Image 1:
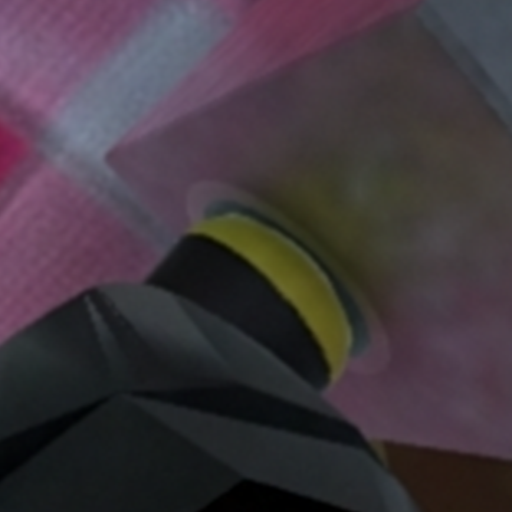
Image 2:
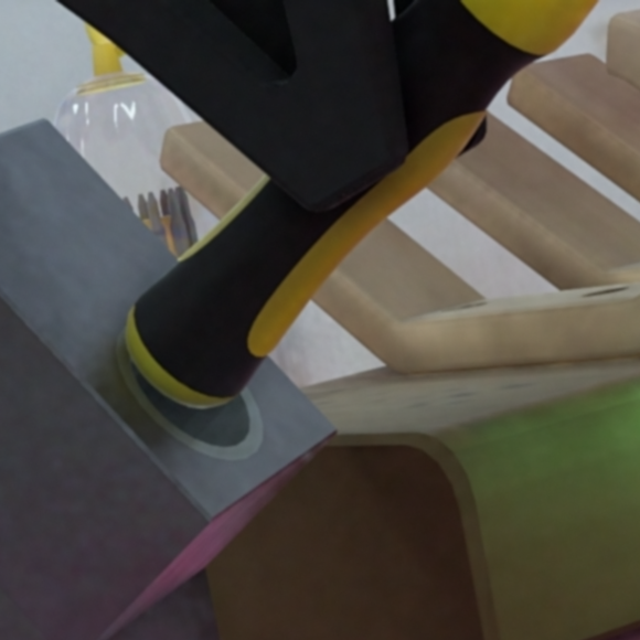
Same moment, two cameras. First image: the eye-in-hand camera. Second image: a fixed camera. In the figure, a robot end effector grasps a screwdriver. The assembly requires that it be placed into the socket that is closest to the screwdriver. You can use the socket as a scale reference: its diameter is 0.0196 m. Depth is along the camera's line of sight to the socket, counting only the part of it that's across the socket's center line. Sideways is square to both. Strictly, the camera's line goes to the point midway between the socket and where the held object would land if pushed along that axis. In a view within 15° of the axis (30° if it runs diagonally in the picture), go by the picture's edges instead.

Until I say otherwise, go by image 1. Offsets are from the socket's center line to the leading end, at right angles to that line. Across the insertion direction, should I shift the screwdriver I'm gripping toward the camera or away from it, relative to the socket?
I should shift it away from the camera.
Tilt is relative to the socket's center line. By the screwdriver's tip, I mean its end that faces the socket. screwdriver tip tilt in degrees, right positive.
3
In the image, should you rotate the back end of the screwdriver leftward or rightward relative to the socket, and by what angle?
Rightward, 3°
